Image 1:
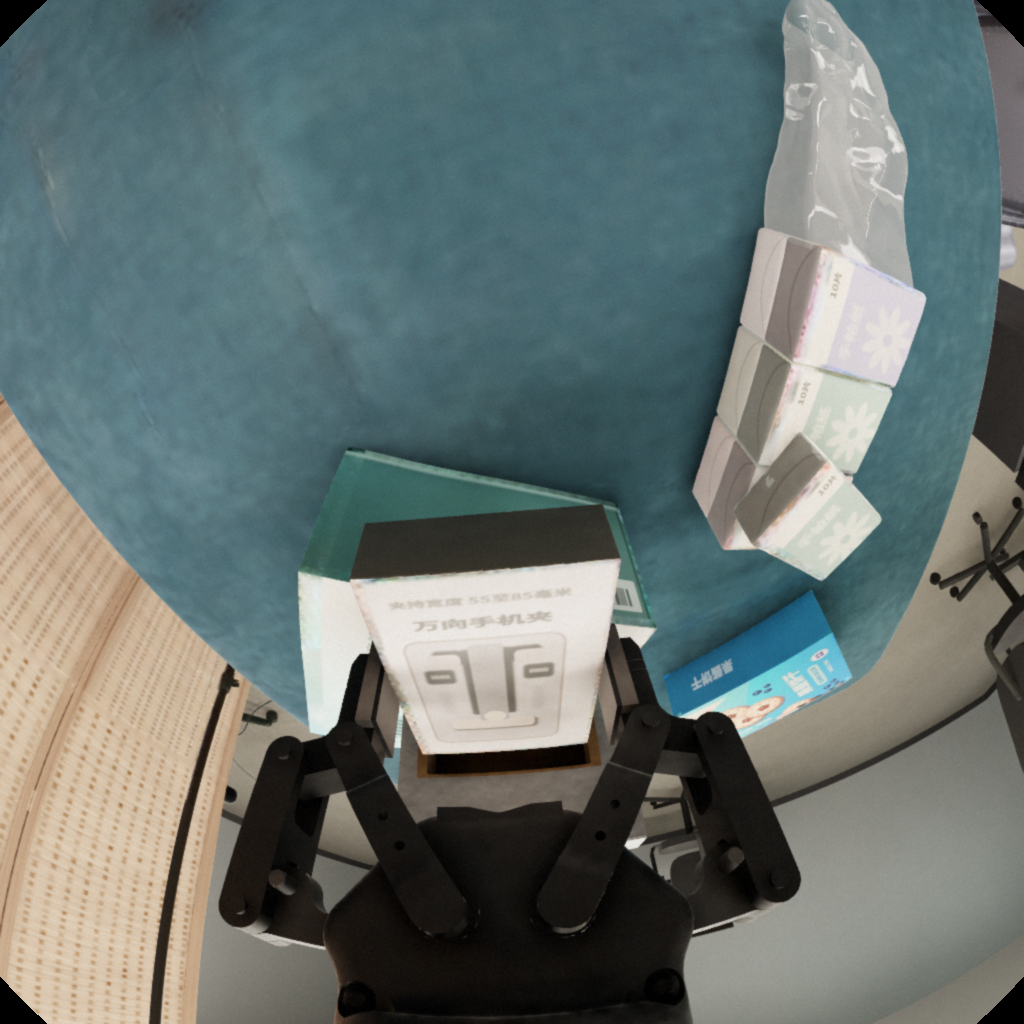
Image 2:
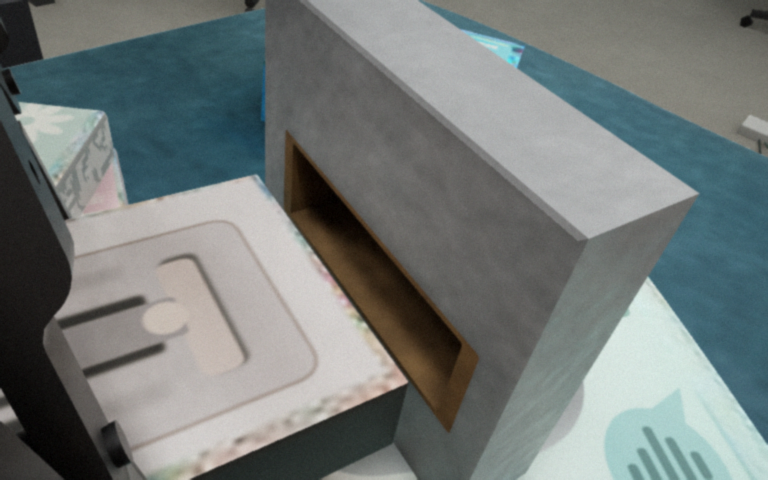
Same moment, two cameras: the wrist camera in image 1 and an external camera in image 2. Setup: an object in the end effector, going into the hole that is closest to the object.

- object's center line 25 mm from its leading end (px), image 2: (215, 334)
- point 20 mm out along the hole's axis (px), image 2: (281, 292)
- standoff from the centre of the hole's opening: 10.5 mm

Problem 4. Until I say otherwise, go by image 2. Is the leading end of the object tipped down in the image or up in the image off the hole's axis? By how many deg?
0°
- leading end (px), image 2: (319, 295)
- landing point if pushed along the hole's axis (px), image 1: (505, 737)
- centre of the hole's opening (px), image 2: (358, 265)

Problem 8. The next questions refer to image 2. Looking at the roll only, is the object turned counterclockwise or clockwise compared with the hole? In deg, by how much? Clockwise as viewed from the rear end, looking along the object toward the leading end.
0°

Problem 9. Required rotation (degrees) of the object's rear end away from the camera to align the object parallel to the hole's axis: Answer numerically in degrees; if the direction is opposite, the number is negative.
-1
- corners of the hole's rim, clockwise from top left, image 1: (428, 727), (583, 716), (590, 763), (426, 774)
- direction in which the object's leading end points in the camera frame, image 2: [0.84, -0.29, 0.46]
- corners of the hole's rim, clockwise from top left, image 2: (293, 142), (462, 344), (437, 413), (290, 214)

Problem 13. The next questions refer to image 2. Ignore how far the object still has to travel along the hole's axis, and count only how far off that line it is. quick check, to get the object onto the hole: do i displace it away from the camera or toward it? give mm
toward the camera, 3.5 mm

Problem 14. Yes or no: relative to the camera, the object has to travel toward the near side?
Yes
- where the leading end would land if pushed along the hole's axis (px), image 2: (358, 281)
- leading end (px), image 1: (503, 727)
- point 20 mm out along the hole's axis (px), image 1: (503, 729)

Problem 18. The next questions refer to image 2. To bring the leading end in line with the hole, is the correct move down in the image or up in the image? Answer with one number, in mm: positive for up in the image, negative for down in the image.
+3.6

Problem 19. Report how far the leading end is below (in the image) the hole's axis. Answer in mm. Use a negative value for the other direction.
+3.6
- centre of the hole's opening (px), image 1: (507, 746)

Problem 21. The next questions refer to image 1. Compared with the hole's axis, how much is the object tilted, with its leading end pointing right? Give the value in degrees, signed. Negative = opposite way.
0
